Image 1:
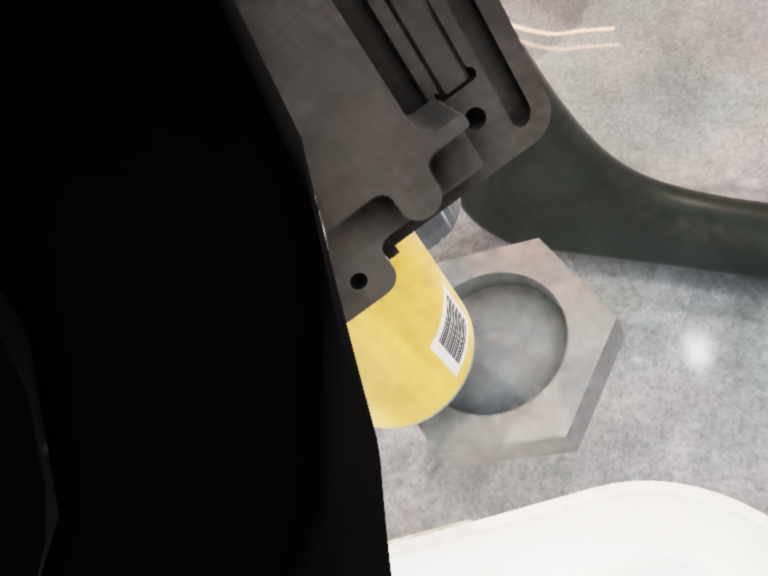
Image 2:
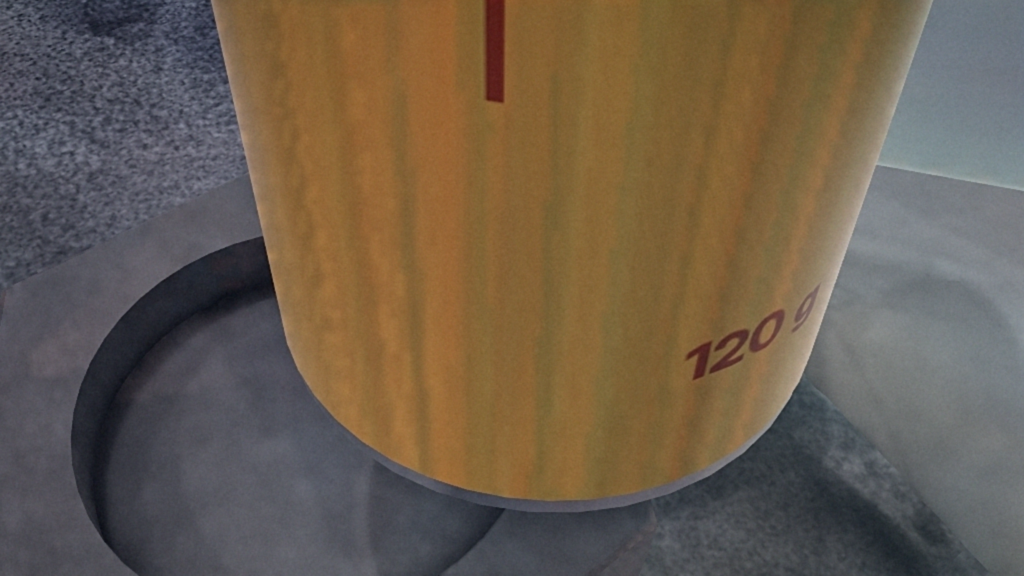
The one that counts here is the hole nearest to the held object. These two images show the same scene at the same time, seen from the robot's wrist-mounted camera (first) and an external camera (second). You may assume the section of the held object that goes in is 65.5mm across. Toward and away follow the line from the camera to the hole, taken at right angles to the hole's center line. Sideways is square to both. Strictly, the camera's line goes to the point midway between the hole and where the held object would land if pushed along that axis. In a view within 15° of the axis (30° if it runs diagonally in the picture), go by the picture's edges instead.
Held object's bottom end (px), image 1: (397, 350)
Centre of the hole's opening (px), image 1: (489, 340)
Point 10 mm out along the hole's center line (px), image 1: (481, 330)
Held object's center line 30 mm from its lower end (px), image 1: (368, 322)
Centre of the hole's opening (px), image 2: (309, 398)
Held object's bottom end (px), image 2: (546, 287)
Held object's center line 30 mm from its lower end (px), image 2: (557, 91)
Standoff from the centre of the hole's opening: 28.6 mm
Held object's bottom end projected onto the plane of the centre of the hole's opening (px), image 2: (530, 408)
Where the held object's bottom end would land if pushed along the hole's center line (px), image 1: (424, 375)

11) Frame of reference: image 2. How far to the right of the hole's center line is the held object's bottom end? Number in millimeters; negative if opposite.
+32.4

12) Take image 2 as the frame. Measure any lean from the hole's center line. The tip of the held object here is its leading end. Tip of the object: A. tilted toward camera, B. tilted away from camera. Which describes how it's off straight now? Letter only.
A

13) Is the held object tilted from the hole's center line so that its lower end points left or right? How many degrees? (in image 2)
Right, 2 degrees

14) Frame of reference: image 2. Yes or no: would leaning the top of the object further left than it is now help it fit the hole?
no

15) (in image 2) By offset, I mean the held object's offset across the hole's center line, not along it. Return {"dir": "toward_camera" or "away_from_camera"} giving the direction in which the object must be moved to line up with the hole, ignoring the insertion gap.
{"dir": "away_from_camera"}
